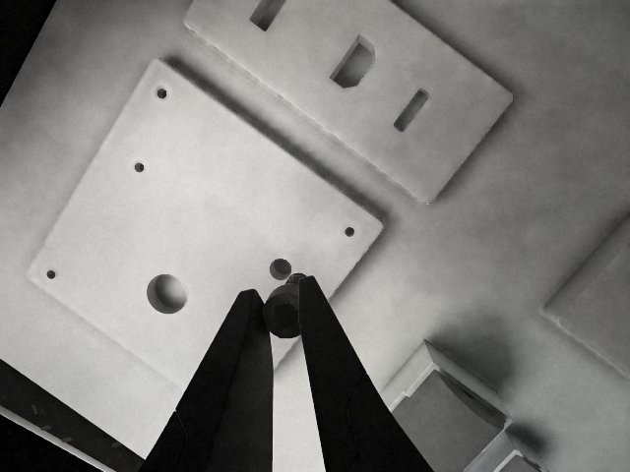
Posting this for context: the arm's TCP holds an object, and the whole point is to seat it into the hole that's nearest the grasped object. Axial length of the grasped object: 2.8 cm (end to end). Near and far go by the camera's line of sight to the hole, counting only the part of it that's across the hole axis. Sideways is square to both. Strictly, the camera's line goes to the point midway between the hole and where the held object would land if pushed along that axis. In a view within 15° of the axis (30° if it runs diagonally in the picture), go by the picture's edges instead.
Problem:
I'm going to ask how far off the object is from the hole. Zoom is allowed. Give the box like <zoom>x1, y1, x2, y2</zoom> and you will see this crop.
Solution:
<zoom>250, 220, 370, 340</zoom>
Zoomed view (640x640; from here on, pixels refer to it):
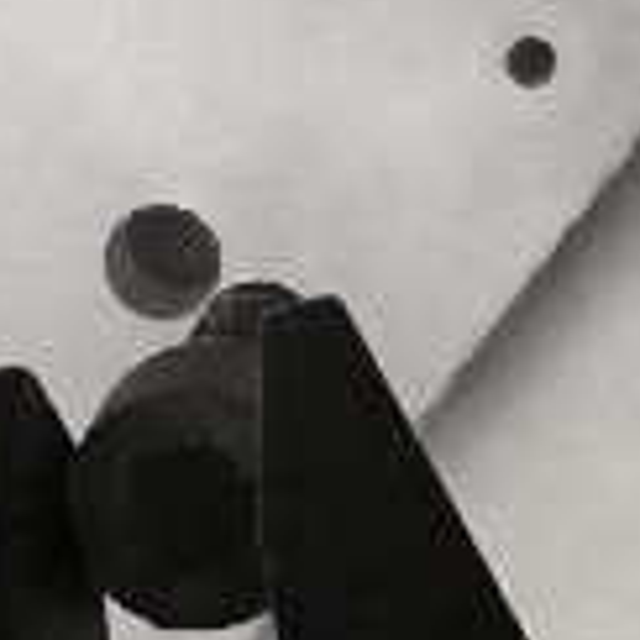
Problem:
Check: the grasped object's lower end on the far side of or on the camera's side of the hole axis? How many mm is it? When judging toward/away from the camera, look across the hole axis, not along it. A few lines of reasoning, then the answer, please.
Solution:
Leading end at (260, 342), hole at (163, 262)
Gap along the axis ≈ 31.3 mm
Pushed straight in, it lands at (310, 226)
Its miss has a component of 103.9 px towards the camera
Scale that way ≈ 12.77 px/mm
Offset = 103.9 / 12.77 = 8.1 mm
=> Camera's side, 8.1 mm
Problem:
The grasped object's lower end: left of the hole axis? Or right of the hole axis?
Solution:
Right
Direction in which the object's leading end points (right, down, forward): [0.08, -0.18, 0.98]
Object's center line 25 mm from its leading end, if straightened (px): (199, 483)
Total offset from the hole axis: 11.7 mm
